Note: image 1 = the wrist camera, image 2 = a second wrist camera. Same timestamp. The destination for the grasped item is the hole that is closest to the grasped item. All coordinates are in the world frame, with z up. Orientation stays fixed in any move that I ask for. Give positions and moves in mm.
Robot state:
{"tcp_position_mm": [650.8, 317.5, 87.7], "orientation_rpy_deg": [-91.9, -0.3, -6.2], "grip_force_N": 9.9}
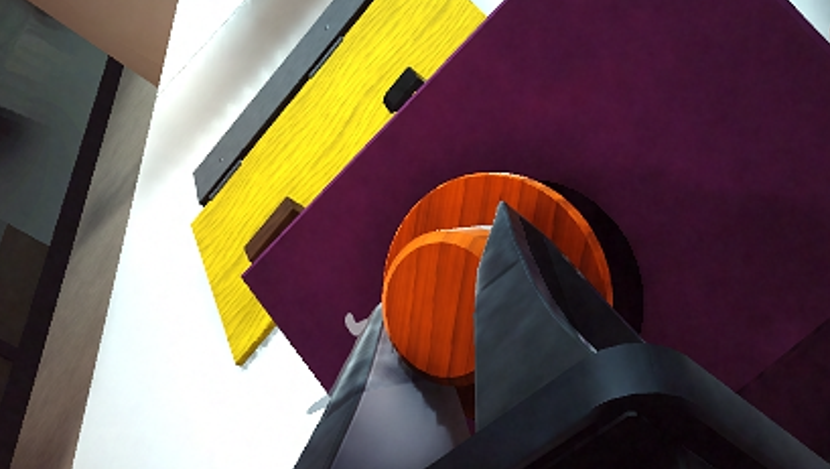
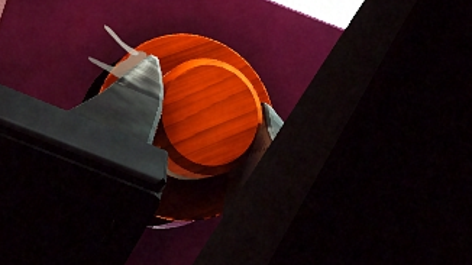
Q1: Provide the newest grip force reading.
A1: 9.9 N
